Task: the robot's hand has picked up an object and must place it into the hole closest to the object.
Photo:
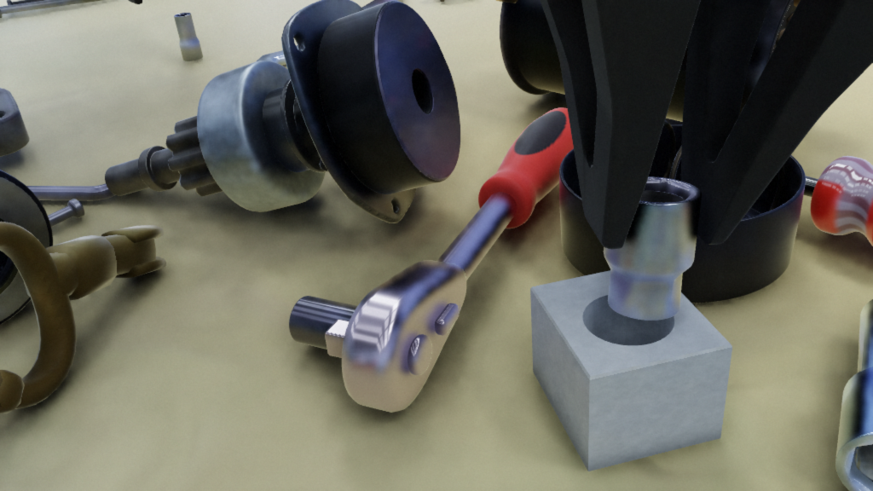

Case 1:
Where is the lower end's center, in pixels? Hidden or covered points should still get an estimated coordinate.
(643, 304)

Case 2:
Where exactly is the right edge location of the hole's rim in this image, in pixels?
(674, 321)

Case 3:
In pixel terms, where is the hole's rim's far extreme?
(629, 293)

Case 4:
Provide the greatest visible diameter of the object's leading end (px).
72

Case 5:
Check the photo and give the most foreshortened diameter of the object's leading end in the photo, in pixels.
30

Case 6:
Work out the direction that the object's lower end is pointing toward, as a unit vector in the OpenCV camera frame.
[0.01, 0.93, 0.37]

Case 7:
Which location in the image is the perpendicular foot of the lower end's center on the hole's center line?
(628, 312)

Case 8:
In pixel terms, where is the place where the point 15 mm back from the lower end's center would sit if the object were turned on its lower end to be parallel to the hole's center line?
(646, 241)

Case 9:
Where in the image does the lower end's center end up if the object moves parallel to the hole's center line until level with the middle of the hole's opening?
(643, 310)

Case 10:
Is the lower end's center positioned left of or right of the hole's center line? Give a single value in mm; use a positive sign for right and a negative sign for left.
2.9

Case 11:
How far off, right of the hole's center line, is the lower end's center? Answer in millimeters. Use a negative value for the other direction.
2.9

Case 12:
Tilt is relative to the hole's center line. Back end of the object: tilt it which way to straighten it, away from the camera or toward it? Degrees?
Toward the camera, 9°

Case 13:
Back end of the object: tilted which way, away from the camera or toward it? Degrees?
Away from the camera, 9°

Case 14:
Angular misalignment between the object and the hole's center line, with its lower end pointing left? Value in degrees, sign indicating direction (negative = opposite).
2

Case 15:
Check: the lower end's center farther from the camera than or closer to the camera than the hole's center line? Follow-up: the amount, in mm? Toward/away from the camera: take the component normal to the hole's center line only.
3.1 mm farther

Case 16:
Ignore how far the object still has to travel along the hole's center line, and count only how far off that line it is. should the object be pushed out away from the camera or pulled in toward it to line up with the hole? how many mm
pulled in toward the camera, 3.1 mm

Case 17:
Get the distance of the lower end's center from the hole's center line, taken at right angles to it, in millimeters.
4.2

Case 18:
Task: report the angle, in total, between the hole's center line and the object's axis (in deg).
9
